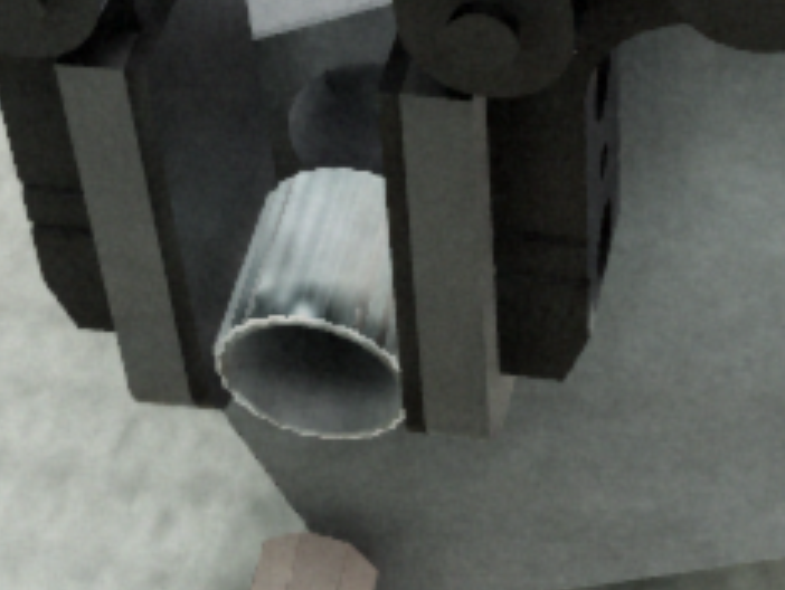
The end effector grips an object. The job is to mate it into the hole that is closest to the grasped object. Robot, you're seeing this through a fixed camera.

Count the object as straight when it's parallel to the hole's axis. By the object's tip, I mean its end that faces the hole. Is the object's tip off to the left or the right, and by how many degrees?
The left, 3°
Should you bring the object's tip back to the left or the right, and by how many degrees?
The right, 3°
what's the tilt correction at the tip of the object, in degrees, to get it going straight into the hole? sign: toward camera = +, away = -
-5°
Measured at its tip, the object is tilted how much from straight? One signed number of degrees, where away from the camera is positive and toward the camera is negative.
-5°
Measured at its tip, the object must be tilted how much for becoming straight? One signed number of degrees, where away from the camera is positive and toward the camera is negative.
+5°
